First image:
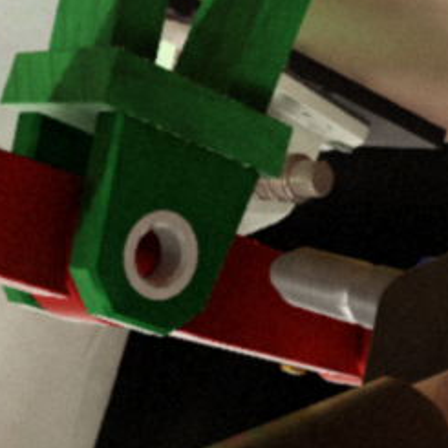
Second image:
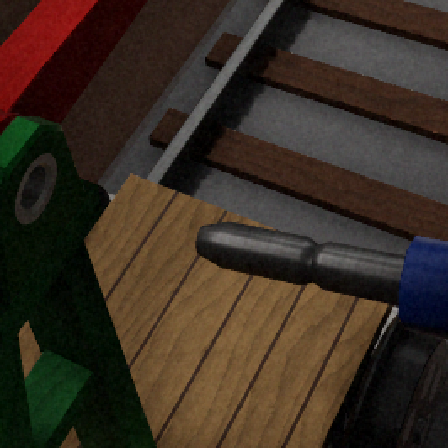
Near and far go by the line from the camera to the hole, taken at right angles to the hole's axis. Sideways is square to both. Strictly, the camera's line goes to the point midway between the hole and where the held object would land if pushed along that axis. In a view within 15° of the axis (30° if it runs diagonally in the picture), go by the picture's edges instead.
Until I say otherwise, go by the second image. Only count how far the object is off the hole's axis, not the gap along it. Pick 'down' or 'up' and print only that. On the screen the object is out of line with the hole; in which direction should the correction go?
down
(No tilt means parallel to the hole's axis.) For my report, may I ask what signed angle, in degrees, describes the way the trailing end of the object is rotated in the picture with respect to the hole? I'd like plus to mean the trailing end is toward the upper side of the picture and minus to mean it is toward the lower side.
+10°
